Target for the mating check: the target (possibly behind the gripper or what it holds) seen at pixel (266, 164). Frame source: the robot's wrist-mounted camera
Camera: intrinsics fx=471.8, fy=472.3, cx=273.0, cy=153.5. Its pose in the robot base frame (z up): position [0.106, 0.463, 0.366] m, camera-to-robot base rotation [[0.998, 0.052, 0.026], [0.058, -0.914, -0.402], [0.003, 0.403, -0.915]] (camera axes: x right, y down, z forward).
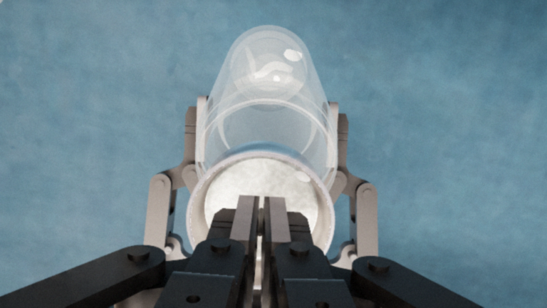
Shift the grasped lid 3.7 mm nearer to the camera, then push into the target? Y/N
No. Tilt the grasped lid's tail end 8° further from the camera, pivoting on its leading end. Then make that move, and guide it straight in.

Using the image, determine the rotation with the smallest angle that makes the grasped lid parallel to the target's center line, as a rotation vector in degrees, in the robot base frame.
[8, 0, 0]

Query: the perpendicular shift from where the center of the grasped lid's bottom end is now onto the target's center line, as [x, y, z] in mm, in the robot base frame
[1.3, 3.7, 0.0]

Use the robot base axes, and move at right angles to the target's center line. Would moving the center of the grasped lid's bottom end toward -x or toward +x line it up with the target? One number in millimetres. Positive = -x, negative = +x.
-1.3
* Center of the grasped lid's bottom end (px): (261, 200)
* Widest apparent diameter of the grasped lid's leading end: 124 px
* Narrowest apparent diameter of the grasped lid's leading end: 115 px
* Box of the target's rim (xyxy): [203, 103, 329, 218]
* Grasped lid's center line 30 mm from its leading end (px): (259, 234)
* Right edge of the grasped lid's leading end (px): (323, 202)
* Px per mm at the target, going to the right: 2.3
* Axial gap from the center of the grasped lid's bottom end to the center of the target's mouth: 25.2 mm
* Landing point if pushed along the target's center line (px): (262, 171)
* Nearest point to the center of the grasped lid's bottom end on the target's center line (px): (265, 191)
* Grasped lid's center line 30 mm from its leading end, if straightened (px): (260, 245)
